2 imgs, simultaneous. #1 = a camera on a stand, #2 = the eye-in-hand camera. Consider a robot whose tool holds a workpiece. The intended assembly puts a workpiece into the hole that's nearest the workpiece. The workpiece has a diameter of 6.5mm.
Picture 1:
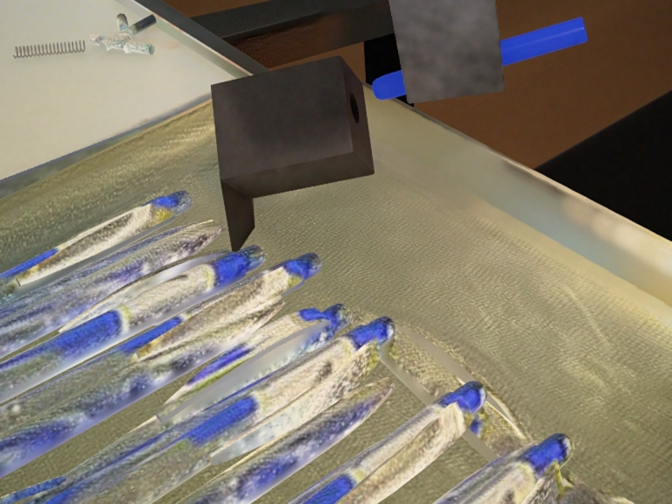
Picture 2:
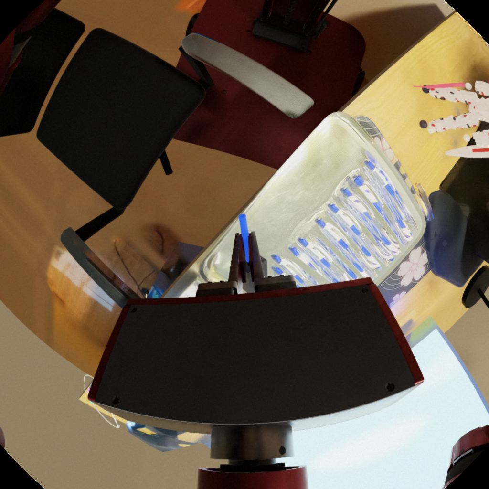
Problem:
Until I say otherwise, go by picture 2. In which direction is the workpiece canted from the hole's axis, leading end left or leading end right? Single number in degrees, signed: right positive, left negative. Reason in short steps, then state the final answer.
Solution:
Leading end at (249, 260)
50 mm back along its center line: (243, 221)
If it were straight, that would be at (244, 219)
The difference has a component of 1.3 px left
At about 1.16 px/mm, that's 1.3 / 1.16 = 1.1 mm
Its rear end leans asin(1.1 / 50) = 1° that way, so its leading end points right
Answer: 1
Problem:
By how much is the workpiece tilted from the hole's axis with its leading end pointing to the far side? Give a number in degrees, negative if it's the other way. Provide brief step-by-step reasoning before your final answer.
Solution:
Leading end at (249, 260)
50 mm back along its center line: (243, 221)
If it were straight, that would be at (244, 219)
The difference has a component of 2.0 px to the near side
At about 0.63 px/mm, that's 2.0 / 0.63 = 3.2 mm
Its rear end leans asin(3.2 / 50) = 4° that way, so its leading end points to the far side
Answer: 4
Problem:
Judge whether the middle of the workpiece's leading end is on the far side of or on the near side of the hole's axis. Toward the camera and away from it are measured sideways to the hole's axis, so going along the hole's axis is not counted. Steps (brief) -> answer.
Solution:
Picture 2: leading end at (249, 260), hole at (251, 263)
Picture 1: leading end at (373, 90), hole at (354, 108)
Let g be the gap along the axis, d the offset away from picture 2's camera, and s the offset to the right in picture 2
s ≈ -2.1 mm
In picture 2 it looks 2.5 mm out along the axis: 0.72 g + 0.7 d = 2.5
In picture 1 it looks -3.3 mm across the axis (down is positive): 0.85 d + 0.53 s = -3.3
Solving: g = 6.0 mm, d = -2.6 mm
Answer: Near side
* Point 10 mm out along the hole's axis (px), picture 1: (390, 100)
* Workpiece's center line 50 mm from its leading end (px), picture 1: (561, 35)
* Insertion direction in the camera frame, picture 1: [-0.95, 0.17, 0.25]
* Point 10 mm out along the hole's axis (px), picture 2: (250, 256)
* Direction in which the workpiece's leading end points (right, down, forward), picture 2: [0.11, 0.72, 0.68]
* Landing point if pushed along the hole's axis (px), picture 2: (249, 265)
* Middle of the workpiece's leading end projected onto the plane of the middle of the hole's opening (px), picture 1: (352, 95)
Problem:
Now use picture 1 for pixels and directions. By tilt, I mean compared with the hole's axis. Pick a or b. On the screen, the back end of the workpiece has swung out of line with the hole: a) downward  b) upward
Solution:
b
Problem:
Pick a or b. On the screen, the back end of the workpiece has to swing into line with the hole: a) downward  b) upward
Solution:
a
